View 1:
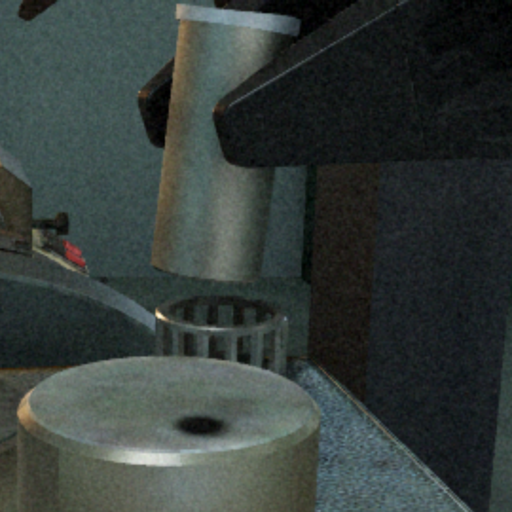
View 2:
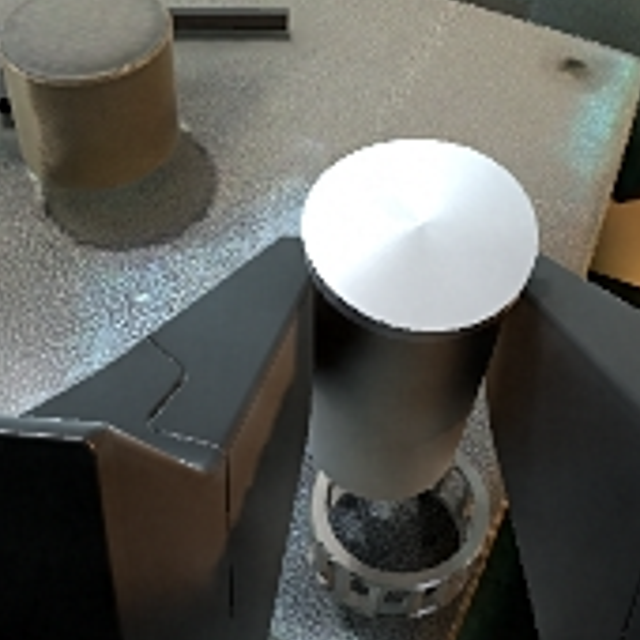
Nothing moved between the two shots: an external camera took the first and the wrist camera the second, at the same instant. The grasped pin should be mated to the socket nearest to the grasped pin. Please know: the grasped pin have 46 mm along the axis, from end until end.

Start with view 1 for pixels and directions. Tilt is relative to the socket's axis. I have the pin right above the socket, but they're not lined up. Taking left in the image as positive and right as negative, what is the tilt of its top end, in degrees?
-5°

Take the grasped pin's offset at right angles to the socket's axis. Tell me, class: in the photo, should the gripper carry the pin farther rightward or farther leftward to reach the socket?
It should carry it farther rightward.

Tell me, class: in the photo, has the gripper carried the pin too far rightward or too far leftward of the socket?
It has carried it too far leftward.

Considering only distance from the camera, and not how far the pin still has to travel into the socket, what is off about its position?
It is too close to the camera

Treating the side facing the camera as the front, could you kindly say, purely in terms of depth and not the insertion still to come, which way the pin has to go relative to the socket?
Toward the back

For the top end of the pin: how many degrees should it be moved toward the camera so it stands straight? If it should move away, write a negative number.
+3°

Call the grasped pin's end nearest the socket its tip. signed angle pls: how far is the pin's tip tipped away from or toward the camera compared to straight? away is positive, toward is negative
-3°
